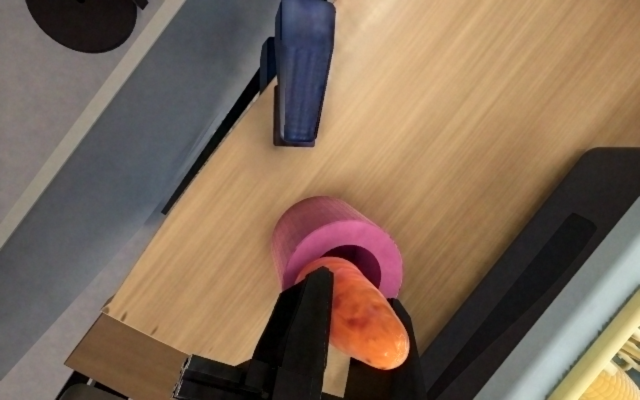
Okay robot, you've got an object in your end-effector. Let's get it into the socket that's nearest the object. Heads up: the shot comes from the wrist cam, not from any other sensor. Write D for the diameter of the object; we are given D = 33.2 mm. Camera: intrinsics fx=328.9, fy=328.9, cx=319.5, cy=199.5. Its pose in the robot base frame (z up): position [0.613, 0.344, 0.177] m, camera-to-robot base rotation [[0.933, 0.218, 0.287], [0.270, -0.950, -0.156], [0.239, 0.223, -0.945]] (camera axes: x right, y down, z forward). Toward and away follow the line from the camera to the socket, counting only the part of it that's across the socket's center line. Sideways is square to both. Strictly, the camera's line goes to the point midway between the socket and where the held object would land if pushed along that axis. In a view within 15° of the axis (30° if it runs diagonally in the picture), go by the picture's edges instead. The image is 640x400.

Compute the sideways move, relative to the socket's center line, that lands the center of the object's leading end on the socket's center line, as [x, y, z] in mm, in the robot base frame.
[9.5, 4.8, 0.0]

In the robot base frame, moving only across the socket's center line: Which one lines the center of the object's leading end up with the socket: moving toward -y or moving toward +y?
+y

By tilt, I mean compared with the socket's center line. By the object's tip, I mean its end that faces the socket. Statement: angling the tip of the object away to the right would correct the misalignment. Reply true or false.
true

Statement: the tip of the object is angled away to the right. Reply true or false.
false

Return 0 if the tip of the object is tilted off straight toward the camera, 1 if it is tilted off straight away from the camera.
1

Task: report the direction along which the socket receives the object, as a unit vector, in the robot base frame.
[0.00, 0.00, -1.00]
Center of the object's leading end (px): [325, 290]
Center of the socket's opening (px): [345, 281]
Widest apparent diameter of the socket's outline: 77 px
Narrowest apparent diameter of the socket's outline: 66 px
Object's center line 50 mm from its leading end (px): [383, 341]
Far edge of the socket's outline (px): [361, 308]
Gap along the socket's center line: 2.6 mm
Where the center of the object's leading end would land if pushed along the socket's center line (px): [323, 287]
